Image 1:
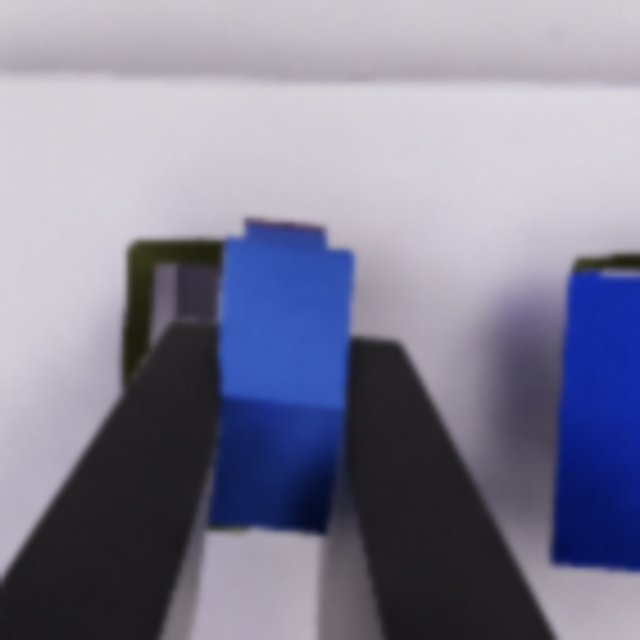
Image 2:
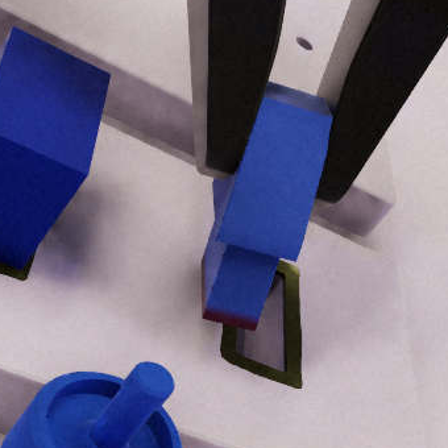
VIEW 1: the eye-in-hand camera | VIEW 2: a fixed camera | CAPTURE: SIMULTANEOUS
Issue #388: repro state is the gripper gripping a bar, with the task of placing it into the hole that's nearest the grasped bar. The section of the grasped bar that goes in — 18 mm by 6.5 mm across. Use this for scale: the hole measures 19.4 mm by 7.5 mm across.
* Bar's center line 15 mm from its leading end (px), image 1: (273, 401)
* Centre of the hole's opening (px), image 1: (190, 382)
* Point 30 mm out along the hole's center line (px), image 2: (395, 150)
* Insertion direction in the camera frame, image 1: [0.32, -0.07, 0.94]
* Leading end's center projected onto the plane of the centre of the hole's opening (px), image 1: (283, 327)
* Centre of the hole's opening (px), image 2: (262, 311)
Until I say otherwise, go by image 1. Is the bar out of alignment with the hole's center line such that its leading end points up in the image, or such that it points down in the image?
Up
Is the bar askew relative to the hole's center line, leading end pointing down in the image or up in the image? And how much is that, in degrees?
19° up
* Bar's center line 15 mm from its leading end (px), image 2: (265, 183)
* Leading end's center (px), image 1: (273, 329)
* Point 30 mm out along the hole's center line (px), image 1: (88, 406)
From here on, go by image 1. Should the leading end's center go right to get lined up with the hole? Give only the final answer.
No
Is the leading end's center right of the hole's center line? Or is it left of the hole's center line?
Right
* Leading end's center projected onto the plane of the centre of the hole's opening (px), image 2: (209, 315)
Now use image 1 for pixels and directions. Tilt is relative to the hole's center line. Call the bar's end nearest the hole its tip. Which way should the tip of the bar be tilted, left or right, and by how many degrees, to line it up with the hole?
Right, 11 degrees
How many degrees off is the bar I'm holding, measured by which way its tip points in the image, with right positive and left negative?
-11°
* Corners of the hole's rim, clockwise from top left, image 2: (238, 252), (285, 273), (287, 374), (235, 353)
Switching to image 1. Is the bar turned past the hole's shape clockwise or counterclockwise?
clockwise
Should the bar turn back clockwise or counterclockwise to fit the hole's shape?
counterclockwise
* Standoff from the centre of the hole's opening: 3.9 mm
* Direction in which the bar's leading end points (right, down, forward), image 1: [0.11, -0.39, 0.91]
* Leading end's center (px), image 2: (226, 294)
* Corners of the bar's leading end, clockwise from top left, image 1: (244, 217), (326, 224), (301, 436), (222, 429)
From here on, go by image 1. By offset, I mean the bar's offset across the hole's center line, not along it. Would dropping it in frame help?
Yes
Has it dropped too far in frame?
No
